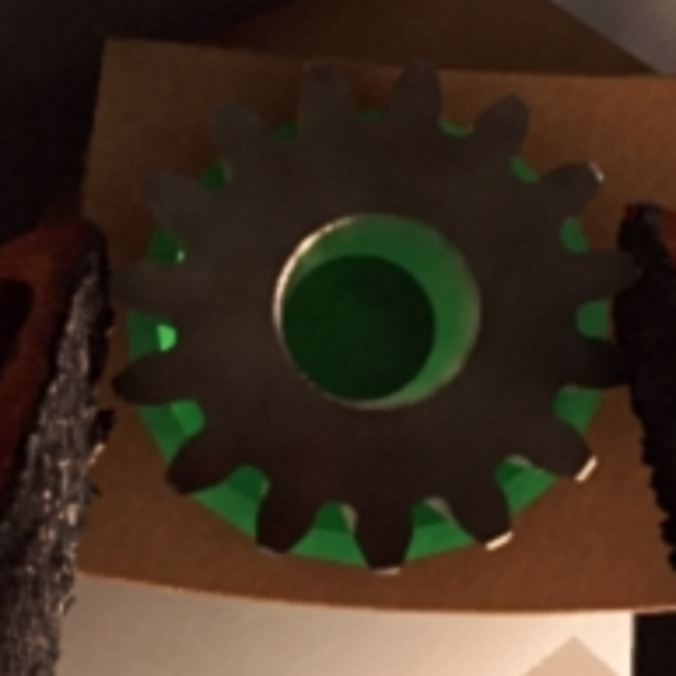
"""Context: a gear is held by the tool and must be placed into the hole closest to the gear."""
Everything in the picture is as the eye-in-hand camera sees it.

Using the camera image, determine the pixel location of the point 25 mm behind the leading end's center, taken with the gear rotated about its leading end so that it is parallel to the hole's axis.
(360, 352)

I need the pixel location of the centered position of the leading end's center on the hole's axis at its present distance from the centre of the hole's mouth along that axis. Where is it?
(369, 347)

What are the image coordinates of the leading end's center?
(358, 328)

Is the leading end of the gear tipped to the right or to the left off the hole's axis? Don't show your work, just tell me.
Left

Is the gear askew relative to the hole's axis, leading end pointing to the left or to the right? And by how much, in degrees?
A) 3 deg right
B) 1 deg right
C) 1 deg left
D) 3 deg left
D

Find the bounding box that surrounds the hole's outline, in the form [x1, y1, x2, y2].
[159, 141, 575, 536]

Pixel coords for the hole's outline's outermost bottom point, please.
(369, 536)

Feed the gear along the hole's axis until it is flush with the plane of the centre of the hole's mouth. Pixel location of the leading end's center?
(358, 323)

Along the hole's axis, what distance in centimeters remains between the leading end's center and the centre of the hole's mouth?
Hard to tell from nearly end-on: probably 0.00 to 1.30 cm. A look from the side would help.

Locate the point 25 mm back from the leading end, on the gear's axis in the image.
(377, 311)

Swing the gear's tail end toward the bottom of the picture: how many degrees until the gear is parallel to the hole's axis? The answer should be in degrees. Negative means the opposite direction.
8

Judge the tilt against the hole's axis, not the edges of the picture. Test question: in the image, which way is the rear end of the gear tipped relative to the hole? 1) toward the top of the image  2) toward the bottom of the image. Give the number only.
1

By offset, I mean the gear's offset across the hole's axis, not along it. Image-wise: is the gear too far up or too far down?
Too far up

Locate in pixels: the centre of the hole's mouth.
(368, 341)

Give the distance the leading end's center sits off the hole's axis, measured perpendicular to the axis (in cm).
0.23 cm
